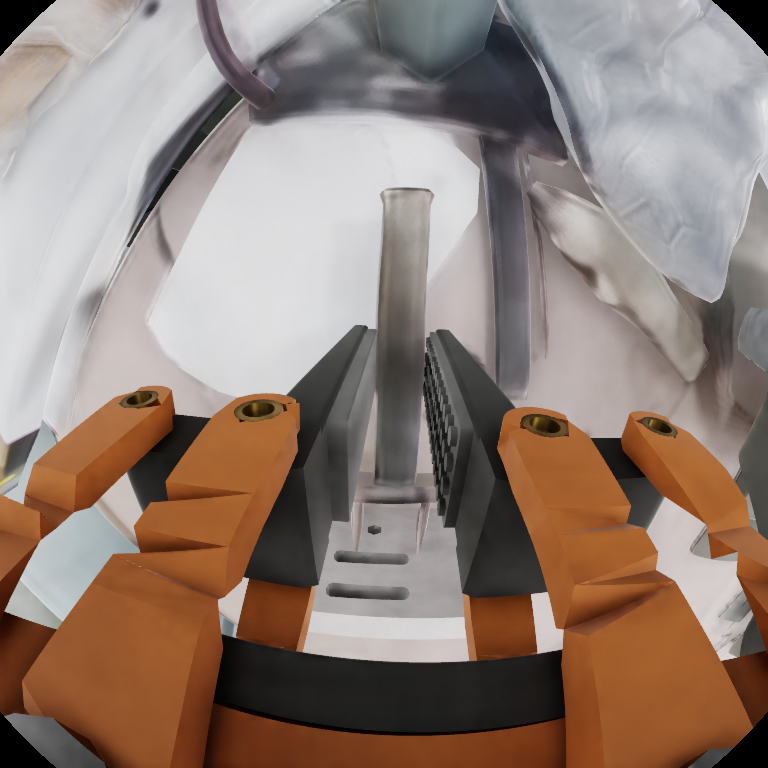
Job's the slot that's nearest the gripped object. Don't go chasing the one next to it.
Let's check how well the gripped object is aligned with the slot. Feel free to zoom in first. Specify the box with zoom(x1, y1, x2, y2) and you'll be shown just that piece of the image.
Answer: zoom(220, 300, 560, 640)
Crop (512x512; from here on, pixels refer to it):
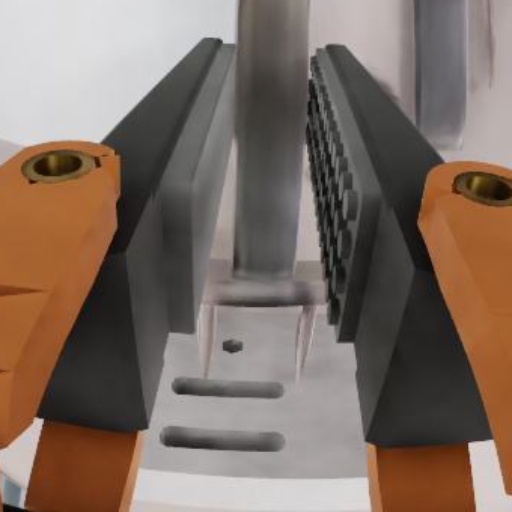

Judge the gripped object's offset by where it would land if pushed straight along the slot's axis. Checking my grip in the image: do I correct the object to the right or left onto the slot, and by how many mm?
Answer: Left, 6.1 mm

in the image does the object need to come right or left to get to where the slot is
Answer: left

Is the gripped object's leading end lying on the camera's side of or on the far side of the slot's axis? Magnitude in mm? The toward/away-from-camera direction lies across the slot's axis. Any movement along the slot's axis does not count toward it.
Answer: camera's side, 0.6 mm

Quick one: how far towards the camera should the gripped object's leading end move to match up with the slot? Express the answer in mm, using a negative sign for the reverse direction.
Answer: -0.6

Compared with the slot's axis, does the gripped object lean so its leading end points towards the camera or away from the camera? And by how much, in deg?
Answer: towards, 4°

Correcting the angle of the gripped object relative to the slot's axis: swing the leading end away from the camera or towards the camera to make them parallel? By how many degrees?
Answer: away, 4°

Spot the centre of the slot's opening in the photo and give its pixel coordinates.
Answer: [227, 388]

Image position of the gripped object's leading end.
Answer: [251, 380]

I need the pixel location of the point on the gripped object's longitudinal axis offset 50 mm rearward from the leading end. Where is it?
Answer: [260, 204]

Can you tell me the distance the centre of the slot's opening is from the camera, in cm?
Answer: 14.6 cm

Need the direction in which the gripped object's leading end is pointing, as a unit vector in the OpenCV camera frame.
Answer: [-0.04, 0.98, 0.20]

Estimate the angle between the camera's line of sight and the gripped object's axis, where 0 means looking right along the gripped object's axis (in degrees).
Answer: 50°

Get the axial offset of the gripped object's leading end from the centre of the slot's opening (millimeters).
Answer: 4.0 mm

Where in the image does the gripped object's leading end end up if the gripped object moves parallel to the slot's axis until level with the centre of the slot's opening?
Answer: [250, 391]

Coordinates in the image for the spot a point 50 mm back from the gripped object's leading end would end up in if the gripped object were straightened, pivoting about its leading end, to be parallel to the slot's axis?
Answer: [256, 210]
